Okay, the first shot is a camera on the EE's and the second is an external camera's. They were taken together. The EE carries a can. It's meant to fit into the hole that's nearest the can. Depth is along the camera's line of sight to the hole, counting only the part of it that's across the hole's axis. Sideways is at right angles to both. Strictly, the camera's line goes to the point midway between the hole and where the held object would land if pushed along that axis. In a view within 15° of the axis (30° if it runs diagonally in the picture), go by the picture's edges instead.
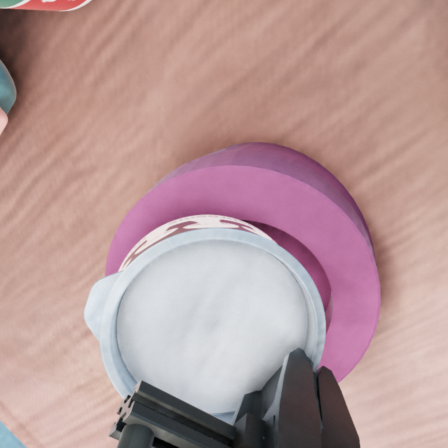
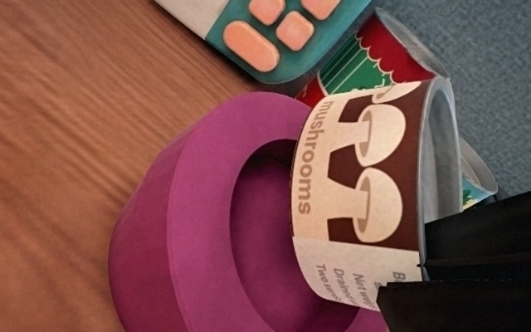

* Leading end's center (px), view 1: (210, 307)
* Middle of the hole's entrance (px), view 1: (244, 305)
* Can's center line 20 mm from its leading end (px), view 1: (215, 326)
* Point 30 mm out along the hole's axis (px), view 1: (232, 348)
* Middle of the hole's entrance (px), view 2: (310, 233)
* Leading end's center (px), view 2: (340, 195)
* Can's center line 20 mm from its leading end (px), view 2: (403, 196)
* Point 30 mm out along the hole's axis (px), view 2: (391, 216)
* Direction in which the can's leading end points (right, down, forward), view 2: [-0.81, 0.03, 0.59]
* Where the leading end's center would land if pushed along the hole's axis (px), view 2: (313, 202)
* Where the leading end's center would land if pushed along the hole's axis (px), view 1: (216, 293)

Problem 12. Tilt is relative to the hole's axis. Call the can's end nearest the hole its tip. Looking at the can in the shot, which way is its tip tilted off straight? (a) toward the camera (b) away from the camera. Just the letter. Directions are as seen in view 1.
b

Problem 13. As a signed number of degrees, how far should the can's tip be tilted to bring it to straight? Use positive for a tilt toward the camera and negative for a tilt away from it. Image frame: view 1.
+14.9°

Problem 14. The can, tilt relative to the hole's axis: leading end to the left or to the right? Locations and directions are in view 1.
Left

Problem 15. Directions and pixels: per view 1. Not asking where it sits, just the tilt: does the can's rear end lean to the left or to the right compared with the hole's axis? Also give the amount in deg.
10.6 degrees right

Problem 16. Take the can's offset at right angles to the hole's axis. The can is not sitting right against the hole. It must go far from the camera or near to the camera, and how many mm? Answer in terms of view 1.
Far from the camera, by 2 mm.

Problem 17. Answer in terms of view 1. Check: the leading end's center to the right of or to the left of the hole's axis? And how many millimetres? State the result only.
11 mm left

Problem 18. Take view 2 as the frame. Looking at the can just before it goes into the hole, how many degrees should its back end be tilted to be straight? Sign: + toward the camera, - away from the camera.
+9.8°

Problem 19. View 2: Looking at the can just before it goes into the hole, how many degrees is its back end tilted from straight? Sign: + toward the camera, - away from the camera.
-9.8°

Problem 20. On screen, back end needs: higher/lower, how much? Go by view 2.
Higher, 15.4°

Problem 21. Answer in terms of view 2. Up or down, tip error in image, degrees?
Up 15.4°
